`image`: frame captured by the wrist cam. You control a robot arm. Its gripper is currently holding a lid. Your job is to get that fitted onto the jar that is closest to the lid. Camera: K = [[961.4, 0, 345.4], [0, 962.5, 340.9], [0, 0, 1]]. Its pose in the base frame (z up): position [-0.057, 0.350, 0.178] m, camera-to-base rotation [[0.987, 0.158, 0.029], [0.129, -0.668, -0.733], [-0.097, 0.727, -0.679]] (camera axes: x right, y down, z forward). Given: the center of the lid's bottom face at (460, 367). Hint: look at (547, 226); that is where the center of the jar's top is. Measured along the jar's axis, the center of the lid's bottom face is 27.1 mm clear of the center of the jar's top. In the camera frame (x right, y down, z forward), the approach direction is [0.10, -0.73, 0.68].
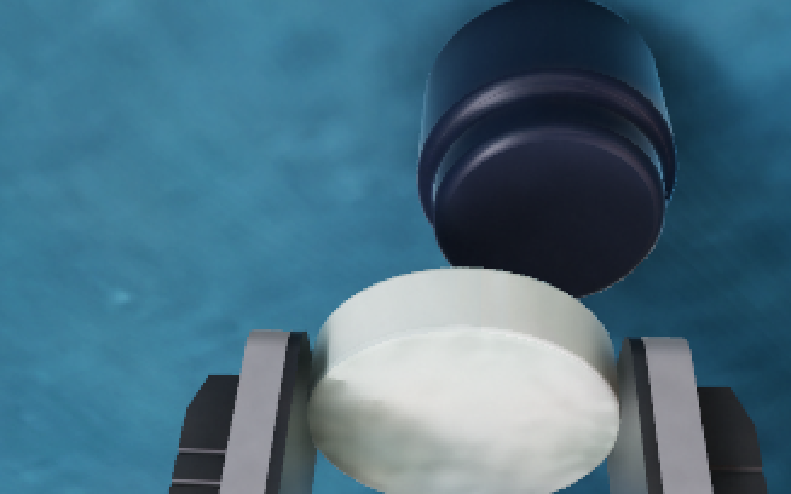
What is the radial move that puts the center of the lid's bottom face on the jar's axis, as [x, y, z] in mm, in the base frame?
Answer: [11.9, 4.3, 0.0]
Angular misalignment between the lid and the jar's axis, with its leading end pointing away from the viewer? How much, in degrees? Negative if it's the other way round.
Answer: -4
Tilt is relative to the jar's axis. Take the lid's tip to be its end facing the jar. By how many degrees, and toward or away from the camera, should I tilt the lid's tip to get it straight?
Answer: 4 degrees, away from the camera.
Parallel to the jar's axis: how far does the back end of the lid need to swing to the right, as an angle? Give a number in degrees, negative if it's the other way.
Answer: 0
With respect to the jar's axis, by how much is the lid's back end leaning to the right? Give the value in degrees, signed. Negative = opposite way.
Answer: 0
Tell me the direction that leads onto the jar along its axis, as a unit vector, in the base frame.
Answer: [0.00, 0.00, -1.00]
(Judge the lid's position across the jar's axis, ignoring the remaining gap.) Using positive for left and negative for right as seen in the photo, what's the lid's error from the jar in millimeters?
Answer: +12.6 mm
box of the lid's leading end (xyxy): [312, 265, 615, 447]
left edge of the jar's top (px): (432, 231)
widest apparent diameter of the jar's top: 233 px
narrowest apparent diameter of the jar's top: 175 px
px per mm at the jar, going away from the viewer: 5.1
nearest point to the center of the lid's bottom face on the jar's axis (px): (556, 360)
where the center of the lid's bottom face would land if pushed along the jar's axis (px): (463, 235)
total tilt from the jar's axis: 4°
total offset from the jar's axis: 12.6 mm
